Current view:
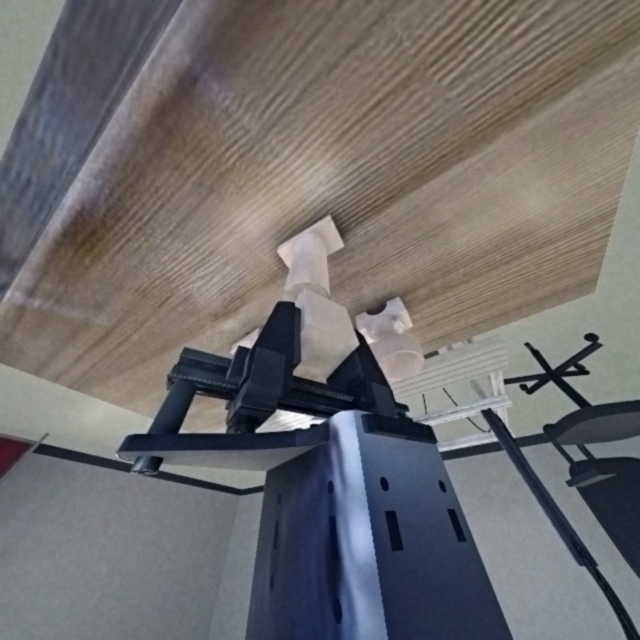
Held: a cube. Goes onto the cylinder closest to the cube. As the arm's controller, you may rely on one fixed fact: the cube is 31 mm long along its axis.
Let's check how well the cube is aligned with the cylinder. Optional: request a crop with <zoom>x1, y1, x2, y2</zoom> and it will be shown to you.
<zoom>260, 240, 380, 360</zoom>
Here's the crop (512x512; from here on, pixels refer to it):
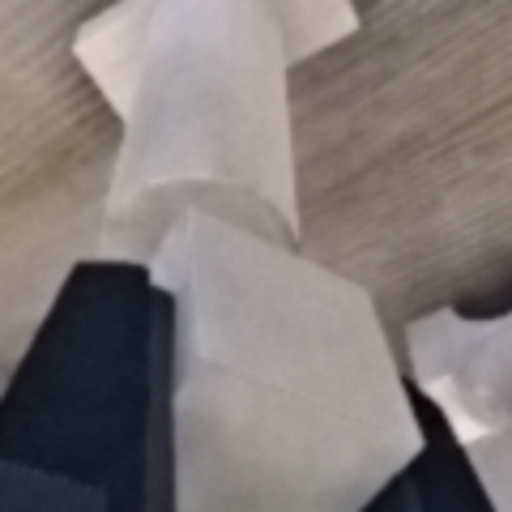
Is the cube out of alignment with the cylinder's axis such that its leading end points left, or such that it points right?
left
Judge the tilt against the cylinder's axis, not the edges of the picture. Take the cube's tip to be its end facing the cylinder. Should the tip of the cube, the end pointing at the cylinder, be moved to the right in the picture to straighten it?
Yes
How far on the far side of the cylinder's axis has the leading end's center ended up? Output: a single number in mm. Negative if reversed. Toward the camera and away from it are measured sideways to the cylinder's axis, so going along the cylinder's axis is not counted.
4.2
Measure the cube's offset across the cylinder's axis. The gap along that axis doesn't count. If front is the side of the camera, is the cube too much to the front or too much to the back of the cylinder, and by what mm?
Too much to the back, 4.2 mm.
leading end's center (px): (226, 326)
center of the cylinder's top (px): (198, 265)
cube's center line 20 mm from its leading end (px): (239, 423)
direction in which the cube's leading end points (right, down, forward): [-0.11, -0.62, 0.78]
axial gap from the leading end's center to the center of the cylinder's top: 8.5 mm
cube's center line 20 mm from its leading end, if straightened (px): (223, 427)
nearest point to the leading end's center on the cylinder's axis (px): (196, 300)
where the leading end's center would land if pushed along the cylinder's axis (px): (227, 290)
